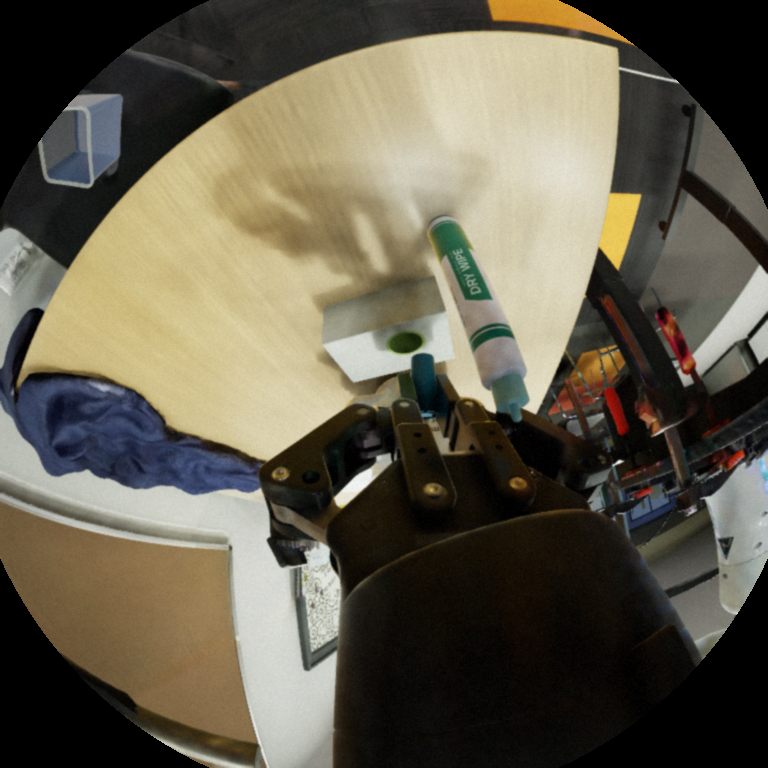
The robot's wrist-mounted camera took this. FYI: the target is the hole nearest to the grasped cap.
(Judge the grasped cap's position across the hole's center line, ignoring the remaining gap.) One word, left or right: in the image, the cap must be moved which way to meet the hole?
left

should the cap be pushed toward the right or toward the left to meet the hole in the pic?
toward the left

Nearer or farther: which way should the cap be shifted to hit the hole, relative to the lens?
Nearer

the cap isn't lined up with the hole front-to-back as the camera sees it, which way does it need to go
forward, toward the camera

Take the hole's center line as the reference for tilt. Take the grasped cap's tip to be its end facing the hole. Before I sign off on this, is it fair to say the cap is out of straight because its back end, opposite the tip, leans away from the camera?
Yes

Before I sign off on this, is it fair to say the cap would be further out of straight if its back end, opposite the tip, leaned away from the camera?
Yes

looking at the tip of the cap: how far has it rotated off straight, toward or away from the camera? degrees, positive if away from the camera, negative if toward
-7°

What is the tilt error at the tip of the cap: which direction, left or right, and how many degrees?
Right, 8°
